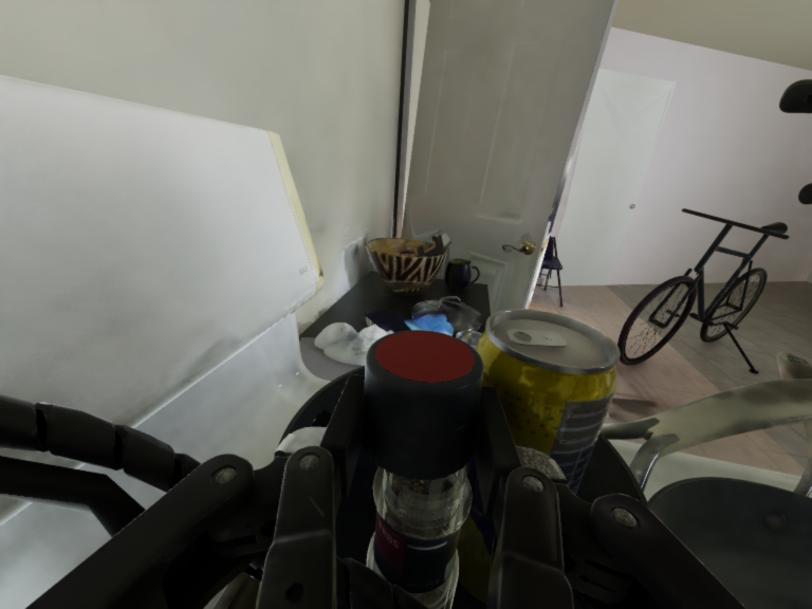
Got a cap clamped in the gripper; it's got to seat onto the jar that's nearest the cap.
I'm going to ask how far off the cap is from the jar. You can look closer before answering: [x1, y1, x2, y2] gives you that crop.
[290, 350, 500, 560]
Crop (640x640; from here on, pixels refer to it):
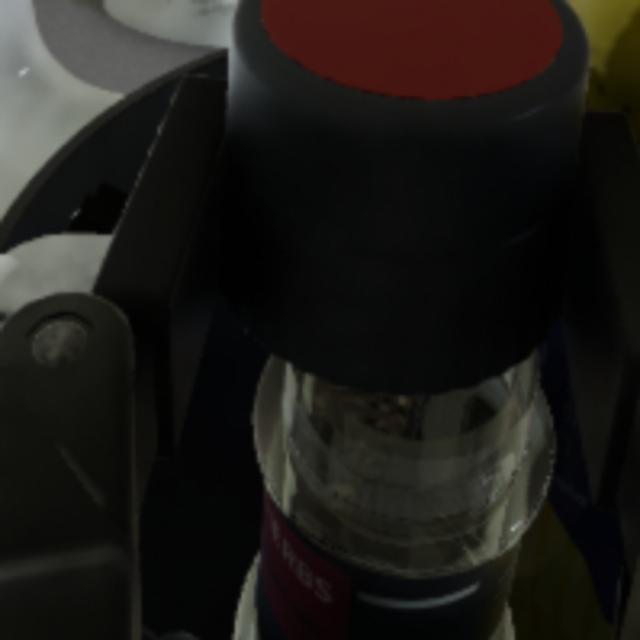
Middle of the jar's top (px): (413, 341)
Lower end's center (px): (390, 247)
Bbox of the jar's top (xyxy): [286, 248, 539, 459]
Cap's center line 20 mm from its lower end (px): (402, 113)
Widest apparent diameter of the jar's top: 254 px
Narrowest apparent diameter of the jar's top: 205 px
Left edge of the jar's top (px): (288, 321)
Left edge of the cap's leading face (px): (218, 222)
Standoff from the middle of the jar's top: 15.3 mm
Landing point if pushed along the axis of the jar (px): (380, 336)
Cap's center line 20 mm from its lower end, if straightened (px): (404, 116)

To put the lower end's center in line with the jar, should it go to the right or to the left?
Right

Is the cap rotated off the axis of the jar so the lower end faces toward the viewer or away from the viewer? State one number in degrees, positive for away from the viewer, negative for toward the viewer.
-1
